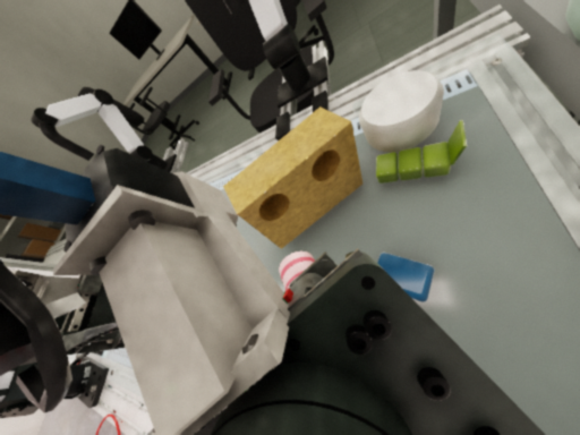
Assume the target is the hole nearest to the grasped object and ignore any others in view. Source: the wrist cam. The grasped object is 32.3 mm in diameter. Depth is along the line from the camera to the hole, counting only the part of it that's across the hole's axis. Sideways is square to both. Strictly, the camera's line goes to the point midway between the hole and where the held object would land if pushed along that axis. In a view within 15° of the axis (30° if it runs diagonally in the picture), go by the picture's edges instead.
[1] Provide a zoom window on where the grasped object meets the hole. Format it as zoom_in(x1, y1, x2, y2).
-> zoom_in(210, 150, 340, 280)
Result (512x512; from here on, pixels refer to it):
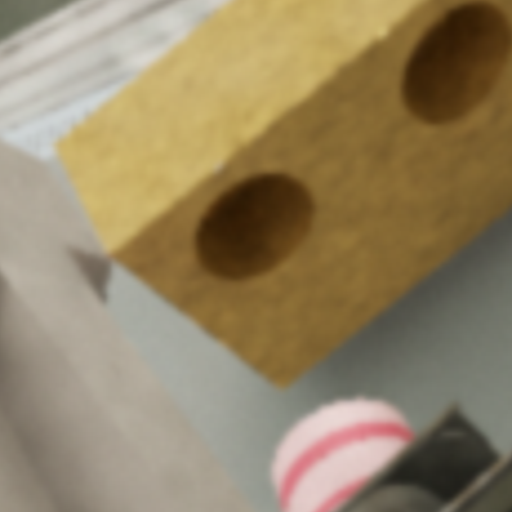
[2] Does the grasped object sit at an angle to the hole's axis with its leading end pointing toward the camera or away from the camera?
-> Away
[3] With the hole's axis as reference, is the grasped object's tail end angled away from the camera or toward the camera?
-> Toward
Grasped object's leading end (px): (339,449)
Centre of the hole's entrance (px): (256,228)
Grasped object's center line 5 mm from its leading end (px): (346,466)
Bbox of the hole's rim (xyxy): [194, 173, 314, 280]
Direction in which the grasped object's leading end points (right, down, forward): [-0.31, -0.52, 0.79]
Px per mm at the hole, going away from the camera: 2.4
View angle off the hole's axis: 46.4°
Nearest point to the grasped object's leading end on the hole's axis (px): (395,421)
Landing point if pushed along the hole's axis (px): (208,246)
